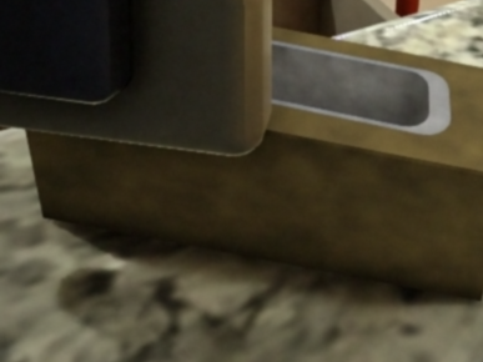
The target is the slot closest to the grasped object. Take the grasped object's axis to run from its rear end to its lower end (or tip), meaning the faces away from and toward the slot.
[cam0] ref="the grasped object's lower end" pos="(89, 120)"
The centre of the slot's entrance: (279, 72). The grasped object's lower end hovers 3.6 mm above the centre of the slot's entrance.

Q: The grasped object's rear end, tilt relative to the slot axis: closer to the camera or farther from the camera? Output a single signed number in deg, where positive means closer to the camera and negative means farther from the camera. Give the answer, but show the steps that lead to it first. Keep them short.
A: If it were straight, the grasped object would be seen about 50° from end-on
It's seen about 64° from end-on
Its rear end leans 64 - 50 = 14° farther from the camera, so its lower end points closer to the camera
Final answer: -14

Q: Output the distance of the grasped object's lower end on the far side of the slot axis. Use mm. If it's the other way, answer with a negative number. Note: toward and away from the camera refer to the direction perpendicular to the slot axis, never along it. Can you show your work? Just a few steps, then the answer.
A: Lower end at (89, 120), slot at (279, 72)
Gap along the axis ≈ 3.6 mm
Pushed straight in, it lands at (91, 138)
Its miss has a component of 50.3 px closer to the camera
Scale that way ≈ 3.88 px/mm
Offset = 50.3 / 3.88 = 13.0 mm
Final answer: -13.0

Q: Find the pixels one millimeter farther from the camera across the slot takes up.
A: 3.5

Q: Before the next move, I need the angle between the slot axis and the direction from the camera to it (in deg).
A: 52°
